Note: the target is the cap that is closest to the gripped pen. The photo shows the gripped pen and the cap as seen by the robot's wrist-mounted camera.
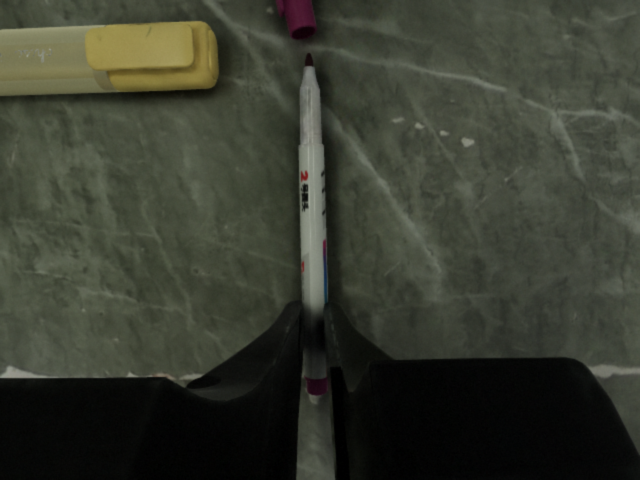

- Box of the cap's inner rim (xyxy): [291, 26, 315, 39]
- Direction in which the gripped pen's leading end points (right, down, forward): [-0.02, -1.00, -0.08]
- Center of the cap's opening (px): x=303, y=33
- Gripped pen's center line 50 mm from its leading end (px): x=312, y=183
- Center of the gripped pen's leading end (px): x=308, y=53
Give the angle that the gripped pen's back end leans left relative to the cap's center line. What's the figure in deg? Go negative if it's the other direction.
11
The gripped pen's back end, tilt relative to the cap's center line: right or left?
Left
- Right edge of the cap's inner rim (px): x=315, y=29
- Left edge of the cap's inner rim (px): x=291, y=36
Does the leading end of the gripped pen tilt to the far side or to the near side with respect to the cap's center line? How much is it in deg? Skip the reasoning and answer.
Far side, 3°
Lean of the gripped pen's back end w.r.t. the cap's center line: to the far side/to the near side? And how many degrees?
Near side, 3°
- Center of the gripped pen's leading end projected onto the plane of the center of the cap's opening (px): x=303, y=30
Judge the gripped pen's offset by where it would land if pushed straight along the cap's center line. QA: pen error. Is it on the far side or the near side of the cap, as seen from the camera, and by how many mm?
Near side, 1.9 mm
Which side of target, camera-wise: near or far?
Near.
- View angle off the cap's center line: 66°
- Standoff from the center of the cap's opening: 8.4 mm
